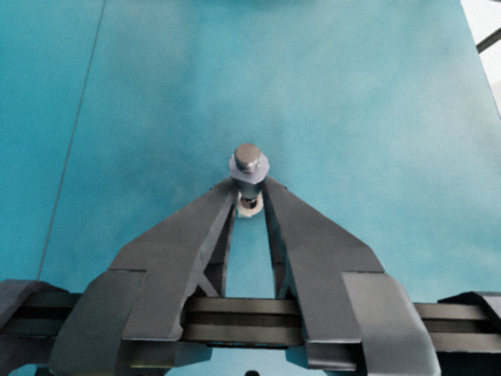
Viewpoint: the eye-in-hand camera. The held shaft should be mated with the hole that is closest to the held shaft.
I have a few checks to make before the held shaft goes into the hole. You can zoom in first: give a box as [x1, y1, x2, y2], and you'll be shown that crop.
[190, 150, 290, 250]
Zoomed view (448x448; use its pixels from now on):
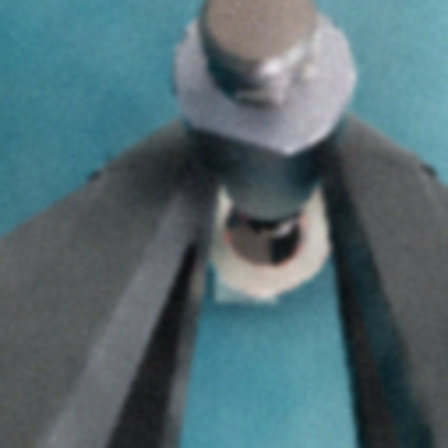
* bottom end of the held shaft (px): (272, 207)
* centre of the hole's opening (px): (266, 226)
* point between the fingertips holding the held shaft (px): (269, 130)
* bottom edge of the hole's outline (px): (266, 267)
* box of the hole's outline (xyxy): [225, 186, 307, 267]
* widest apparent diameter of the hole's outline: 82 px
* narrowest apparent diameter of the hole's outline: 80 px
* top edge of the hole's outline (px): (266, 186)
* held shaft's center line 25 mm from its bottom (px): (269, 162)
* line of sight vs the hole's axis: 10°
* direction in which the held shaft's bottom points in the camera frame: [0.02, 0.31, 0.95]
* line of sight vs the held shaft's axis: 16°
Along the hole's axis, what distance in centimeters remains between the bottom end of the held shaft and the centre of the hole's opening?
Unclear when looking along the axis: about 0.40 to 1.90 cm. A side view would help.
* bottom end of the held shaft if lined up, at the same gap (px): (270, 220)
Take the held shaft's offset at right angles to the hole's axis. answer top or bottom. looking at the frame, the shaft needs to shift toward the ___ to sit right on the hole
bottom
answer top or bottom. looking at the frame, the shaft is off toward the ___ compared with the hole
top
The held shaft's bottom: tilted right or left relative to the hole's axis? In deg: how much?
7° right
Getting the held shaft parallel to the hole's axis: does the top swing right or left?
right
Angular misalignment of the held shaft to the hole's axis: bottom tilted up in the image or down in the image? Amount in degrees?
6° down
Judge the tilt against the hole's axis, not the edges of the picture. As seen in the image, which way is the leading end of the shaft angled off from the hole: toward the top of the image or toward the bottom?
bottom
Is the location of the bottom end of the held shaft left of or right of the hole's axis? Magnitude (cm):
0.03 cm right
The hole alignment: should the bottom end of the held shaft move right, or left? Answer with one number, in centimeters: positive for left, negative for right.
0.03
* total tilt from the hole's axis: 10°
